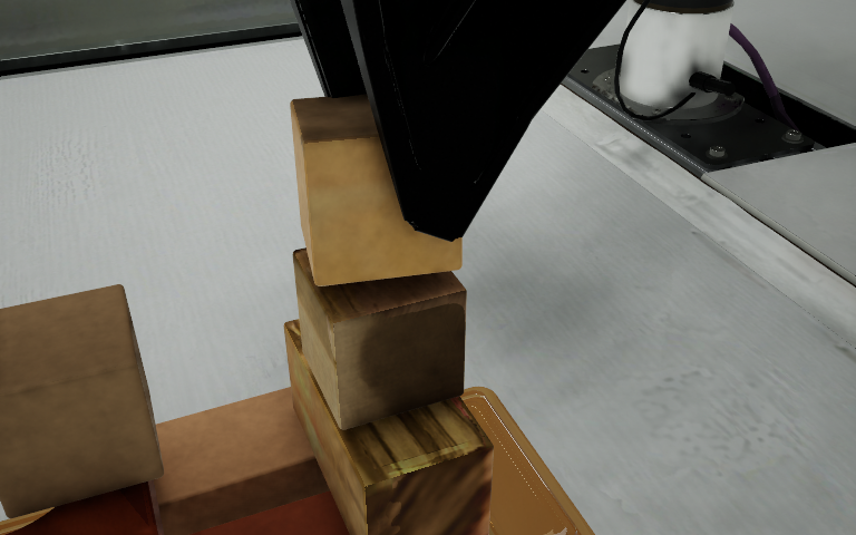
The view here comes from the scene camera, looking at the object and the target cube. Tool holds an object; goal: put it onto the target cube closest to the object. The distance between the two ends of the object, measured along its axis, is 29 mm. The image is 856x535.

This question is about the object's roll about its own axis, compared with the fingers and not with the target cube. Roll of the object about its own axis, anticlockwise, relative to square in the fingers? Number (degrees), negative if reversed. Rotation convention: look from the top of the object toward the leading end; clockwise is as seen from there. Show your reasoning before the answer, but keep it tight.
Across its leading end, its midline runs from (307, 256) to (445, 241)
Square in the fingers, that would run from (310, 262) to (441, 235)
So it's rolled about 11° clockwise
=> -11
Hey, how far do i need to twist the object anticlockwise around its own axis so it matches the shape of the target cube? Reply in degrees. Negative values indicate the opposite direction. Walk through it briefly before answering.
Across its leading end, its midline runs from (307, 256) to (445, 241)
Matched to the target cube, that would run from (310, 261) to (441, 236)
So it's rolled about 10° clockwise
=> 10
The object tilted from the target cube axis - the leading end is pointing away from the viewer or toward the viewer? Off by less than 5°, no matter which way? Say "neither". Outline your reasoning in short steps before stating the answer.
If it were straight, the object would be seen about 58° from end-on
It's seen about 65° from end-on
Its top leans 65 - 58 = 7° away from the viewer, so its leading end points toward the viewer
=> toward
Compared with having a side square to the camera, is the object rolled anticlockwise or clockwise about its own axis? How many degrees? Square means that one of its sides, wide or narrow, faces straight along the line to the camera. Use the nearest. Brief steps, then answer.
Across its leading end, its midline runs from (307, 256) to (445, 241)
Square to the camera, that would run from (307, 251) to (447, 245)
So it's rolled about 9° anticlockwise
=> 9° anticlockwise
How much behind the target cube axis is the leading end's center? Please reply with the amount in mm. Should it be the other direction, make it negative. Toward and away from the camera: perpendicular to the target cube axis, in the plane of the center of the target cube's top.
0.0
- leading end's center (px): (377, 248)
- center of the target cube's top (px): (376, 267)
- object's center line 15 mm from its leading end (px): (374, 180)
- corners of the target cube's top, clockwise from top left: (290, 248), (414, 221), (469, 288), (331, 323)
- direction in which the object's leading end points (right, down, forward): [0.02, 0.89, 0.45]
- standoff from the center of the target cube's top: 4.7 mm
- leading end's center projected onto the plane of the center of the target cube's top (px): (378, 267)
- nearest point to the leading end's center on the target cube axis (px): (375, 248)
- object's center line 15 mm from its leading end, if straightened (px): (374, 184)
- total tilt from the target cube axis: 7°
